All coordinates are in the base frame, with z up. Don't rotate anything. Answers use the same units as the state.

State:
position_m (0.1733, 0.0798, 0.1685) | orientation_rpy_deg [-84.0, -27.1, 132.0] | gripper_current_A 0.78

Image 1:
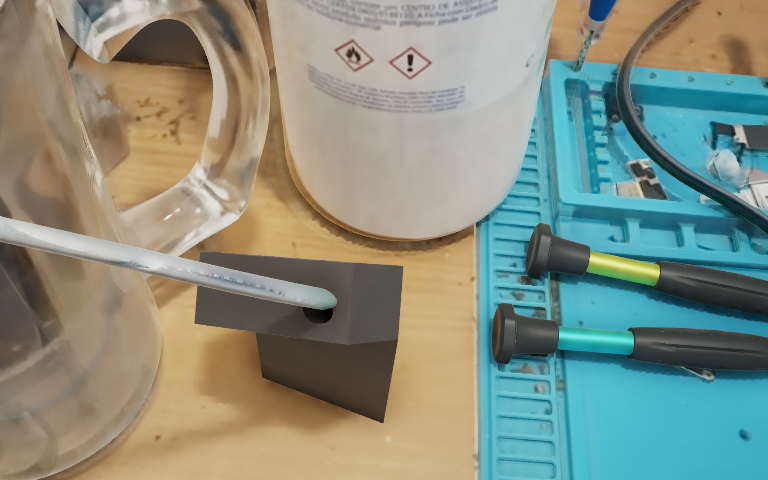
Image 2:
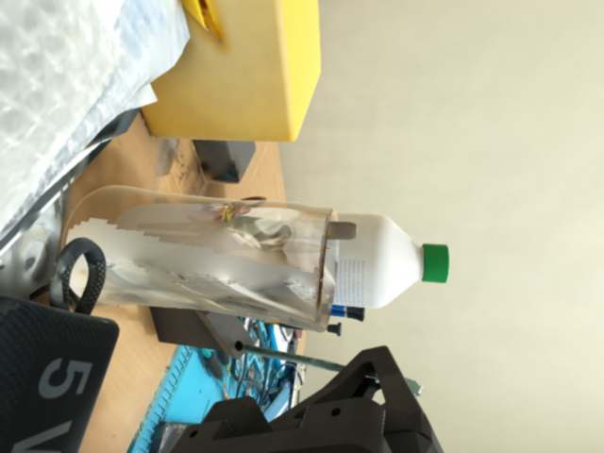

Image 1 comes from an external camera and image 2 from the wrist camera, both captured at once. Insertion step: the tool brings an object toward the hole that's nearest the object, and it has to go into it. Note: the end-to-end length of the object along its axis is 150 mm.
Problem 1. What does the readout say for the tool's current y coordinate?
0.0798 m
